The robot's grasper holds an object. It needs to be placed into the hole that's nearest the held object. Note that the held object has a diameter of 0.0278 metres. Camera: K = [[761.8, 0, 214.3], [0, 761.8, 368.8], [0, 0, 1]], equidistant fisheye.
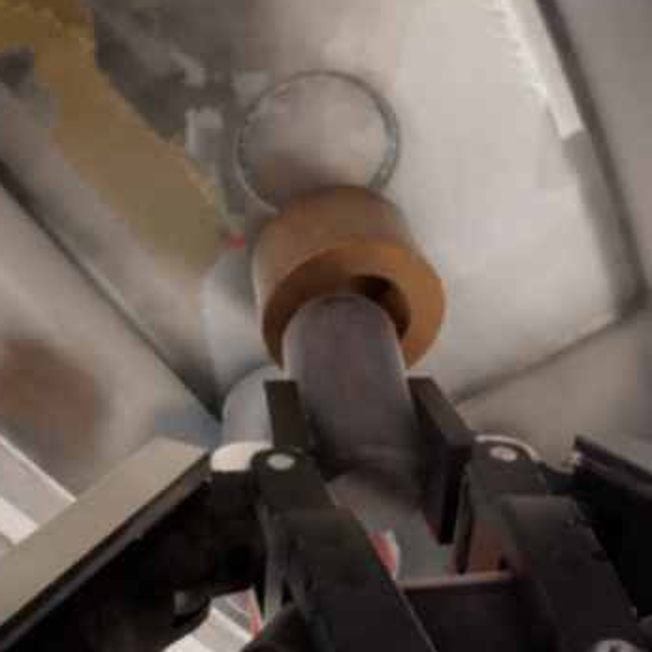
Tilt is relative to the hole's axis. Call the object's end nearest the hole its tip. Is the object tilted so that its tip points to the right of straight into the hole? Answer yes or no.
yes
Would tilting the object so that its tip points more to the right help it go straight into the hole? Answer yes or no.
no
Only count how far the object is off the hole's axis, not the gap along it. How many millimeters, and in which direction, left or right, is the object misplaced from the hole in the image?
5.0 mm, left
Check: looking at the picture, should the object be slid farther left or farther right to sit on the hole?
Farther right
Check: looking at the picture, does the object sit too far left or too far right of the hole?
Too far left
